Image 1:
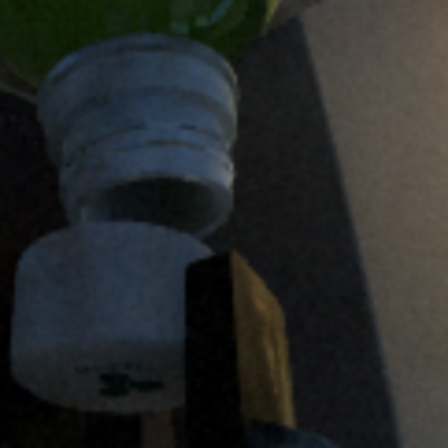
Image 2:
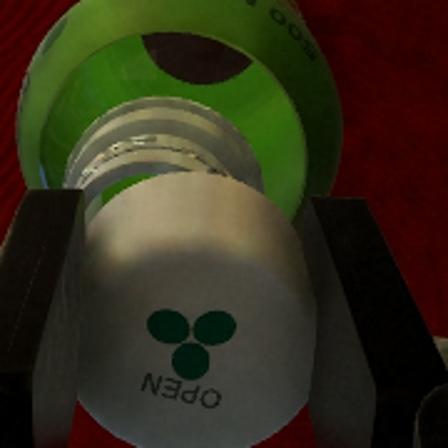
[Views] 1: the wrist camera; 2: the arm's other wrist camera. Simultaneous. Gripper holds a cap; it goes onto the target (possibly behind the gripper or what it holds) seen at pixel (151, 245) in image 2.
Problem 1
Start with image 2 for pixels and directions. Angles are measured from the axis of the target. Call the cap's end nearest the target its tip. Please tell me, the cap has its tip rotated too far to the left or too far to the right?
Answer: Too far to the left.

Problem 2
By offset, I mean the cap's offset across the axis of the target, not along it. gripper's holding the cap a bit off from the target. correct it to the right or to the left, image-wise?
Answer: to the left

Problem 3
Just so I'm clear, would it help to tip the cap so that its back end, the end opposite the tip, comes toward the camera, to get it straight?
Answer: Yes

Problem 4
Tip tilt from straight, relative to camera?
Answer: 5° toward the camera.
